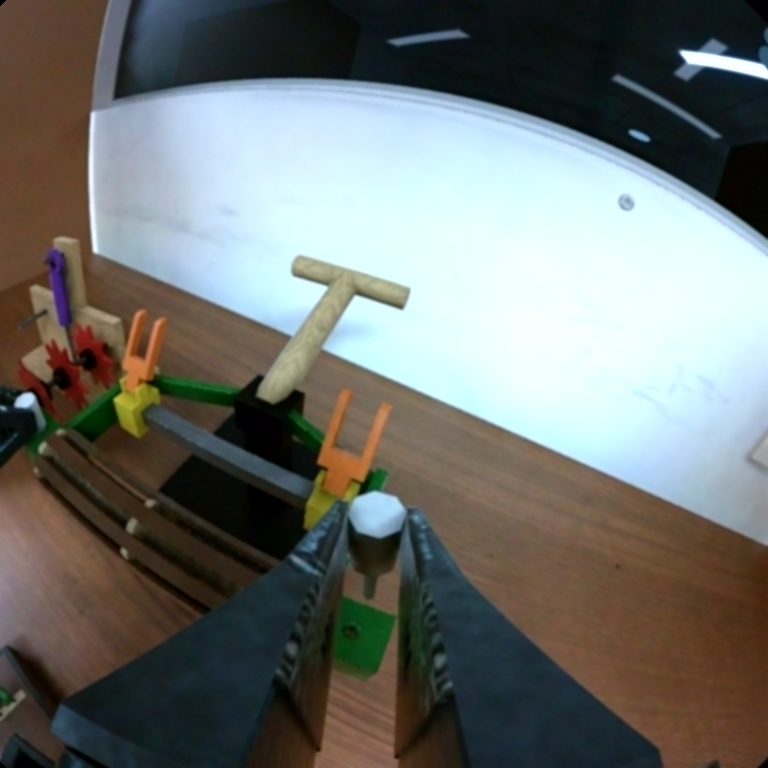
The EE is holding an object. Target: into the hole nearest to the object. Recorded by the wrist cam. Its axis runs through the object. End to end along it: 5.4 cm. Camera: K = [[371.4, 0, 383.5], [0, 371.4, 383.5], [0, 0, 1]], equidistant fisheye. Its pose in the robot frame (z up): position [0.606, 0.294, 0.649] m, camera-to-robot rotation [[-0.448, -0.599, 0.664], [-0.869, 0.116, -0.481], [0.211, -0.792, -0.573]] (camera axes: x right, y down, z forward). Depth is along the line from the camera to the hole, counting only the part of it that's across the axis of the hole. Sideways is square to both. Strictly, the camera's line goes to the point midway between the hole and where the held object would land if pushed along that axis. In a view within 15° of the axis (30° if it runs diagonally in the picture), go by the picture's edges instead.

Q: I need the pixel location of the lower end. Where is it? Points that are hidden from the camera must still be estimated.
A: (368, 598)
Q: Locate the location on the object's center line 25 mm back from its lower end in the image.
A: (371, 567)
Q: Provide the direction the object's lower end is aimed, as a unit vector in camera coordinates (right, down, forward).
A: [-0.07, 0.83, 0.55]
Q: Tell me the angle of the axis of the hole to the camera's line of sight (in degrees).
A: 17 degrees
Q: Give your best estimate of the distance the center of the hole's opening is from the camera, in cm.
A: 16.4 cm
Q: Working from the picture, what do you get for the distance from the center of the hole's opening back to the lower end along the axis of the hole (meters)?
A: 0.0262 m
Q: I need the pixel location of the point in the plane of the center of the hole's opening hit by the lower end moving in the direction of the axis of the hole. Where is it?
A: (357, 618)
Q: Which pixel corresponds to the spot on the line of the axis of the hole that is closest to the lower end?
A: (361, 612)
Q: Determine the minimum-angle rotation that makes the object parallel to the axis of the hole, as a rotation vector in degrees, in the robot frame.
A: [6, -6, 0]
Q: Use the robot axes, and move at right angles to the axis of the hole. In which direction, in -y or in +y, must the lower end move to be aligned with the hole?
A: +y
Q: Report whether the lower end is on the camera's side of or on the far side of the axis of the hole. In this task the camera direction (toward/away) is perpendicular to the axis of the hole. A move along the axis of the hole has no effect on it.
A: Far side
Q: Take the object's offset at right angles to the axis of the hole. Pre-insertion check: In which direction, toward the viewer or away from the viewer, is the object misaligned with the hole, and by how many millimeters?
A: Away from the viewer, 6.2 mm
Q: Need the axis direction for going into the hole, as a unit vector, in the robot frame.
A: [0.00, 0.00, -1.00]
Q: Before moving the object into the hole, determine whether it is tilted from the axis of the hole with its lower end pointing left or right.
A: Right
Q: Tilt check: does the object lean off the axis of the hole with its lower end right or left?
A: Right
